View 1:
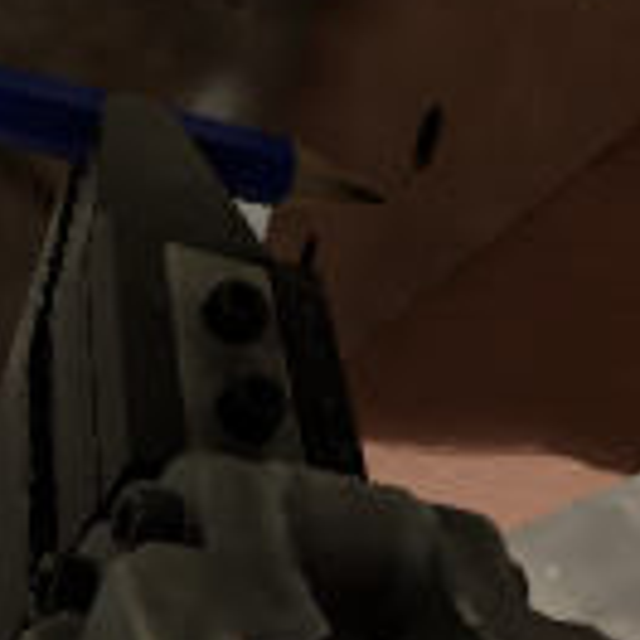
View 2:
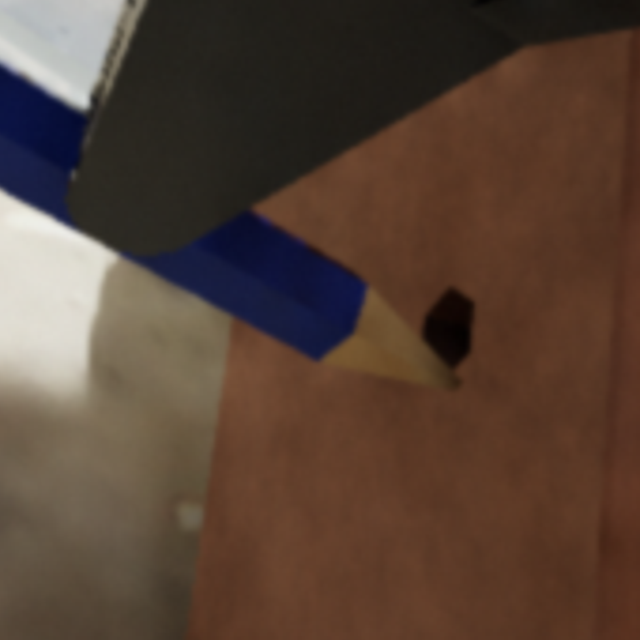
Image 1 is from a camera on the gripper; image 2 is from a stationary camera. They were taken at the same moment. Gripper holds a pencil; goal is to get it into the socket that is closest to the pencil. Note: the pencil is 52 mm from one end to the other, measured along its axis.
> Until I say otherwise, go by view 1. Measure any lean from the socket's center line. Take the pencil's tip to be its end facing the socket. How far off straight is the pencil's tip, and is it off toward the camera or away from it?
15°, away from the camera
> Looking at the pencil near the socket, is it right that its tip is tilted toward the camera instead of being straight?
No
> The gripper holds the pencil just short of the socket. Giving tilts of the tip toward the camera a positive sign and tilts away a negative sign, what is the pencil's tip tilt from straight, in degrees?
-15°
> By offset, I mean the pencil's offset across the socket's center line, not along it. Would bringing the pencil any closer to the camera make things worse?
No
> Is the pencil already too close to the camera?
No
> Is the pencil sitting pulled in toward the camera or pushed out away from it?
Pushed out away from the camera, 2.3 mm.
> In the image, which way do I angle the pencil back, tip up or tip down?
Tip down
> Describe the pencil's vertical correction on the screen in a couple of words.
Move it up
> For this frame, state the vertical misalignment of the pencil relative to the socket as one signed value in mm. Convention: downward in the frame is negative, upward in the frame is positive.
-8.0 mm
